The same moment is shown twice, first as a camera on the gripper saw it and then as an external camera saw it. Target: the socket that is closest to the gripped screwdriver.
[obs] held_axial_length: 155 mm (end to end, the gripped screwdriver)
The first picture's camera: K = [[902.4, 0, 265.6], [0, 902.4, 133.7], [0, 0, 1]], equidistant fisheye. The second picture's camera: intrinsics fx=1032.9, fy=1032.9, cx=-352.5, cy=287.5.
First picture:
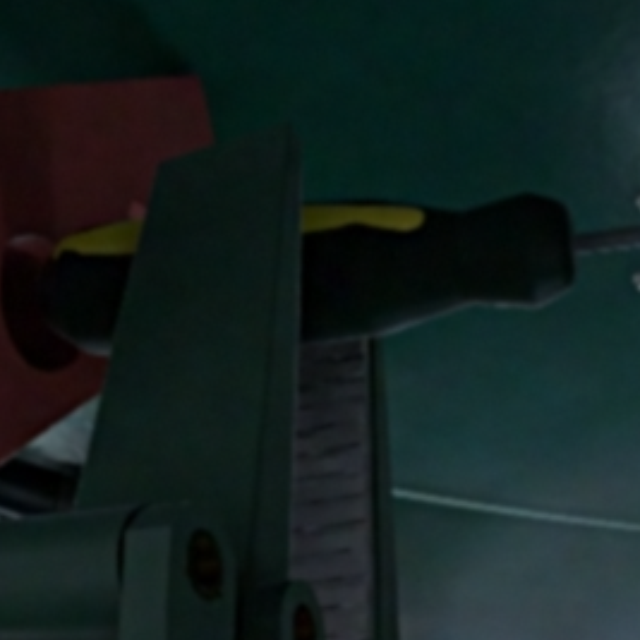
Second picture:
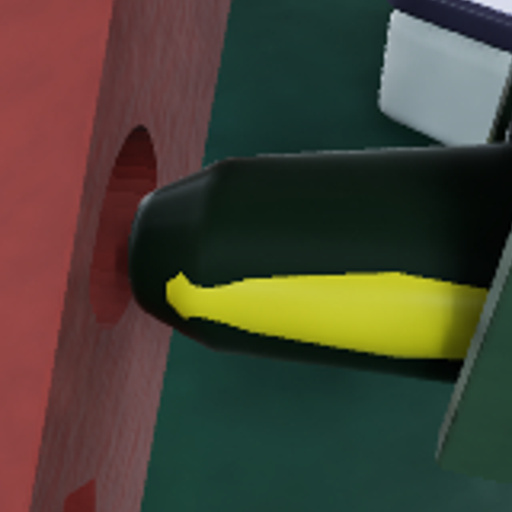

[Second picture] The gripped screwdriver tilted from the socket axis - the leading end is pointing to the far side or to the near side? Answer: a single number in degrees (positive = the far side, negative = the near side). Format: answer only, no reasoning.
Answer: 4

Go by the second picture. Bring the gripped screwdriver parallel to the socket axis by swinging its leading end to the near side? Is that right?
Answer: yes

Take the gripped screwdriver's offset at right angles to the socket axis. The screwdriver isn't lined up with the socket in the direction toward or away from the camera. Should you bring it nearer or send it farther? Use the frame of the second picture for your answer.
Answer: Nearer

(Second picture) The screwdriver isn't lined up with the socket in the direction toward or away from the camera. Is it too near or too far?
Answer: Too far

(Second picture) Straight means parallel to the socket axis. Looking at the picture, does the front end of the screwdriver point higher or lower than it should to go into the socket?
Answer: lower
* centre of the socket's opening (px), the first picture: (43, 303)
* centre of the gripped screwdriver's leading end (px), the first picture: (53, 293)
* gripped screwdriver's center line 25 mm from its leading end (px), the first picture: (166, 285)
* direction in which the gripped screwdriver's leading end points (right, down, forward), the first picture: [-0.90, 0.14, 0.42]
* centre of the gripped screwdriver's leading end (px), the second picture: (133, 251)
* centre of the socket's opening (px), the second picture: (125, 229)
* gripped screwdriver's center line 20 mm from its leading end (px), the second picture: (324, 259)
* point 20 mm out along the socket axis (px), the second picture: (315, 252)
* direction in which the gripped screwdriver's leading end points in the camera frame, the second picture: [-0.75, -0.07, 0.66]
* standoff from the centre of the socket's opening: 1.1 mm
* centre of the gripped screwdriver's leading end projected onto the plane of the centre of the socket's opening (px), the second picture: (124, 250)
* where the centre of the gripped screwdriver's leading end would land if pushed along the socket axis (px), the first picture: (48, 293)

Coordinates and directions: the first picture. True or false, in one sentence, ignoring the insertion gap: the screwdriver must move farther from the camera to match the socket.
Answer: False, it must not move farther from the camera.
